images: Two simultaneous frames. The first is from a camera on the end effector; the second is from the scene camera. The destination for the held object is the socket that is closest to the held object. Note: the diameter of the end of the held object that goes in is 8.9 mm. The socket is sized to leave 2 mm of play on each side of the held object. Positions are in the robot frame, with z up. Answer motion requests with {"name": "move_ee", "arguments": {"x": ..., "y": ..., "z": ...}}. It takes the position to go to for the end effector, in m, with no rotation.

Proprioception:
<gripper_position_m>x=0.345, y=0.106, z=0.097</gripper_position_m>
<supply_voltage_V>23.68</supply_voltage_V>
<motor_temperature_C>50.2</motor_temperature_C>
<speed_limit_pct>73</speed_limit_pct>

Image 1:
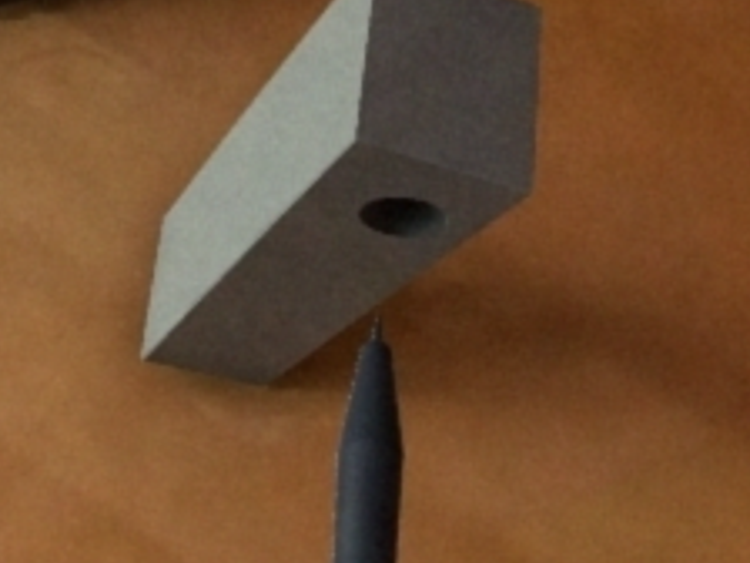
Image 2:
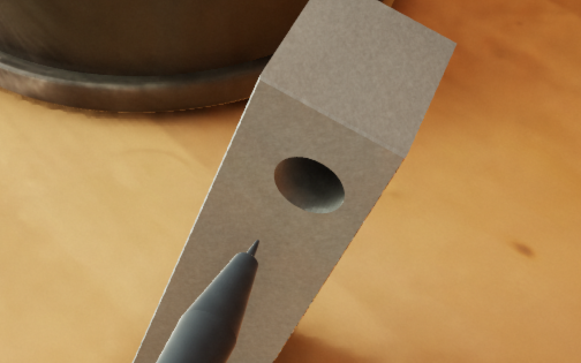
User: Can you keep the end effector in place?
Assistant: {"name": "move_ee", "arguments": {"x": 0.345, "y": 0.106, "z": 0.097}}
